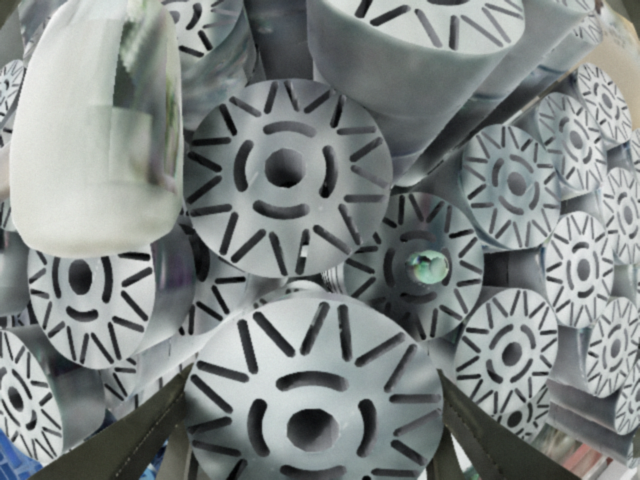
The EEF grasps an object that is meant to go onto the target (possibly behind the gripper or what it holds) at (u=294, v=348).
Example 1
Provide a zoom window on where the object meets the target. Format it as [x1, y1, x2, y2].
[170, 220, 430, 480]
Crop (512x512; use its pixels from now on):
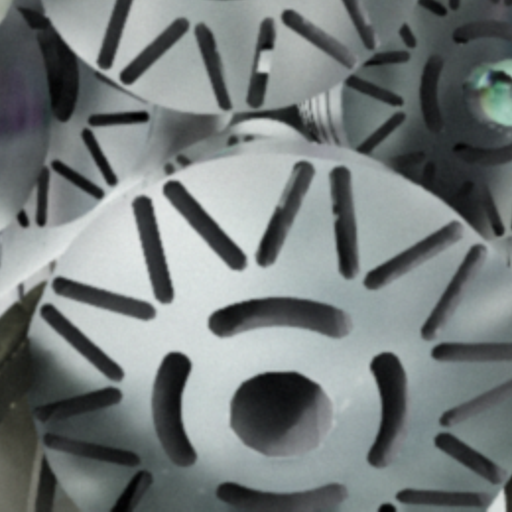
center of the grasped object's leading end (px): (285, 321)
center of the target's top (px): (245, 253)
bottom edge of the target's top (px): (247, 363)
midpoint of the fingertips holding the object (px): (283, 322)
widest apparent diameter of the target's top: 241 px
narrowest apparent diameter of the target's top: 227 px
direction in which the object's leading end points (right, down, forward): [0.00, 0.11, 0.99]
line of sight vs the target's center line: 15.1°
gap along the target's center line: 66 mm
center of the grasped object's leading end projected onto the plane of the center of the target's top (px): (285, 244)
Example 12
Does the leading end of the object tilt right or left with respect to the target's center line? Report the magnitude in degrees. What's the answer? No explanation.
0.7° right
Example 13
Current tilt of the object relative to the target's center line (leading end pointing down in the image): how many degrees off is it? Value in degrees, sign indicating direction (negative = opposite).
+1.2
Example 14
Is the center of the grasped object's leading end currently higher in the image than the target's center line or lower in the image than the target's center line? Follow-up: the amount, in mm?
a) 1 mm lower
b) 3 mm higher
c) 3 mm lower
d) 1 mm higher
b
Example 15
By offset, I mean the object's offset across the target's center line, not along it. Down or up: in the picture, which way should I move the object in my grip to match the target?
down
